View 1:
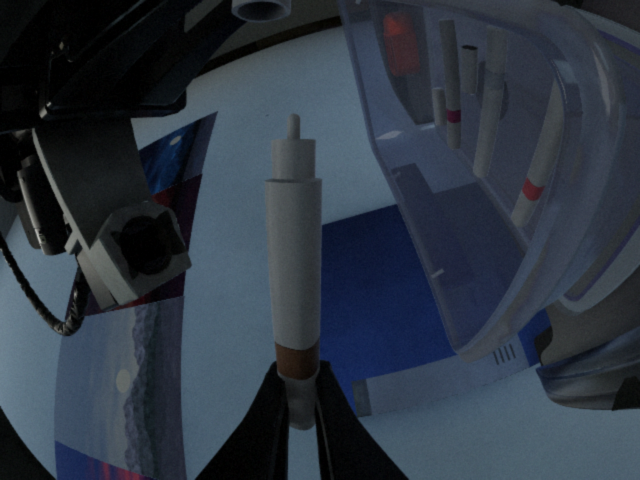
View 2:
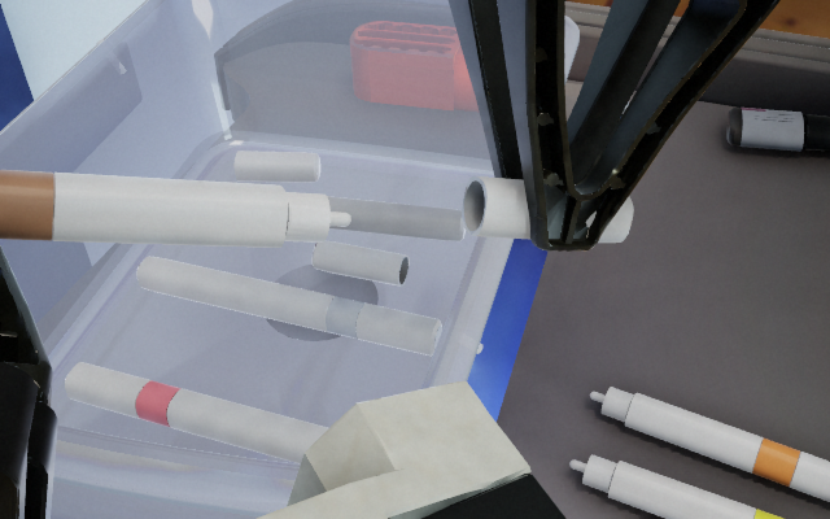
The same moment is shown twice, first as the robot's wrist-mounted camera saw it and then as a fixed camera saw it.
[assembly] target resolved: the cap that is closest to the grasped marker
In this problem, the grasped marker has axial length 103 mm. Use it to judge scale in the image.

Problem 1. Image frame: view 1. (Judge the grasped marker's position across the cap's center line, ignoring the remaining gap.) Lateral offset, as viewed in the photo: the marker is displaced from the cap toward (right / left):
Right

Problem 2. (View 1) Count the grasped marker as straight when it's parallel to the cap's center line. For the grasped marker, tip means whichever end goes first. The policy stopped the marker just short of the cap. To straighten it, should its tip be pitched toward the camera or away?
Its tip should be pitched toward the camera.

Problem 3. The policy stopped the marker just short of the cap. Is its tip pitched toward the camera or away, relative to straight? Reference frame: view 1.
Its tip is pitched away from the camera.

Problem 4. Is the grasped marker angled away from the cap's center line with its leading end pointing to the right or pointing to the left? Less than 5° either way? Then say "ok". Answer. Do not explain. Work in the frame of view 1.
ok

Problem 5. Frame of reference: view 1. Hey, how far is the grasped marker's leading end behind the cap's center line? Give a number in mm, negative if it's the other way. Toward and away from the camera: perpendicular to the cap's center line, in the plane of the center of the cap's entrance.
+1.4

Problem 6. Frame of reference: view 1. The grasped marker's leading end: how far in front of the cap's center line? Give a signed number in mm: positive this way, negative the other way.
-1.4
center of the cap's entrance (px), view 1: (261, 11)
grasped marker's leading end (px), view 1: (294, 113)
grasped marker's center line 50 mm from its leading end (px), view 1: (296, 306)
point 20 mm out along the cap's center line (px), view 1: (259, 89)
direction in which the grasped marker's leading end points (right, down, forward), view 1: [0.01, -0.95, -0.32]
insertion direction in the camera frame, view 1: [0.01, -0.94, -0.35]
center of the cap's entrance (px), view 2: (474, 206)
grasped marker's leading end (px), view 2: (351, 219)
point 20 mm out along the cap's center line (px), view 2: (387, 200)
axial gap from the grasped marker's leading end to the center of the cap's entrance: 25.7 mm
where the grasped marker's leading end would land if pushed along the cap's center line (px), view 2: (460, 226)
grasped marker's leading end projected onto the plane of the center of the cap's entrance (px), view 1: (295, 13)

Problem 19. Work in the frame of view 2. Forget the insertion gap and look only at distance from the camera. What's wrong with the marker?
Too far from the camera.

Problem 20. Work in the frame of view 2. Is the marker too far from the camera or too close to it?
Too far from the camera, by 6.6 mm.

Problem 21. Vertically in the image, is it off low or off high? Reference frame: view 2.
Low
